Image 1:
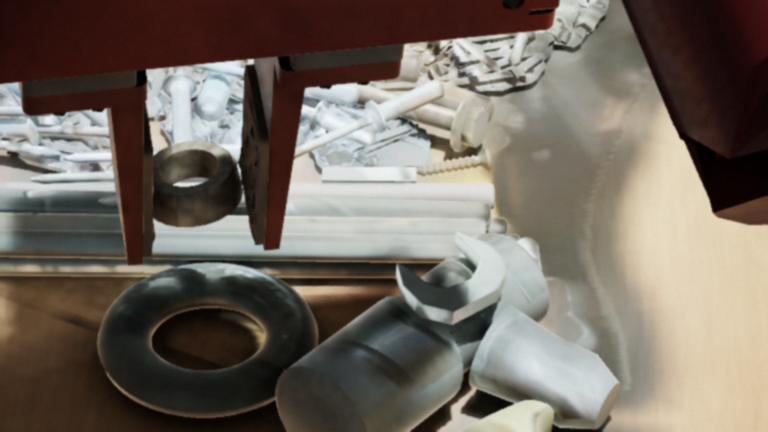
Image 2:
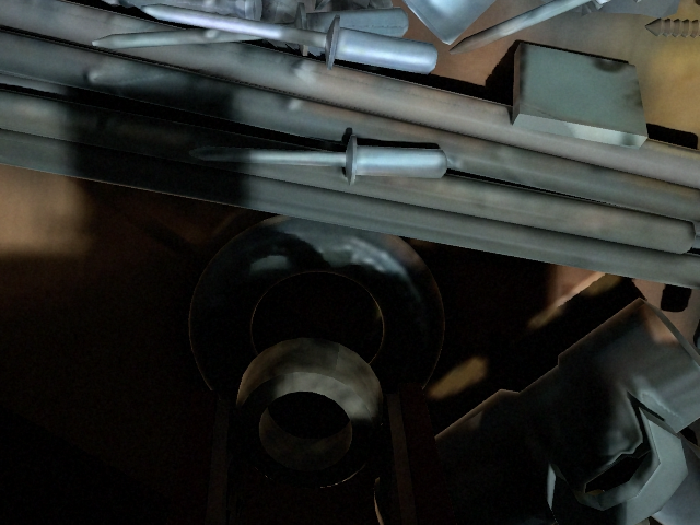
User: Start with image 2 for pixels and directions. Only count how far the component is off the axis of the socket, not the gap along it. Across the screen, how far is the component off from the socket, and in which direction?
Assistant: 1.1 mm to the left
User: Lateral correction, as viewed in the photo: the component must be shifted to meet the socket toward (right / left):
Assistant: Right
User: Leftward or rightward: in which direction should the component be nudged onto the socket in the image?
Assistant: Rightward
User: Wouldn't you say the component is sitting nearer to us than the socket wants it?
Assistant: Yes
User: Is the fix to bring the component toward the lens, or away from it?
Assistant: Away from the lens, 7.0 mm.
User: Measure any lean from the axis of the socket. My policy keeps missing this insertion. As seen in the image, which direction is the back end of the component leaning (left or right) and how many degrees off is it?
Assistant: Left, 5 degrees
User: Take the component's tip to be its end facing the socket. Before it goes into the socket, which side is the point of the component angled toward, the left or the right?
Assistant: It's angled toward the right.
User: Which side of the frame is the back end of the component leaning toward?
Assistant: Left
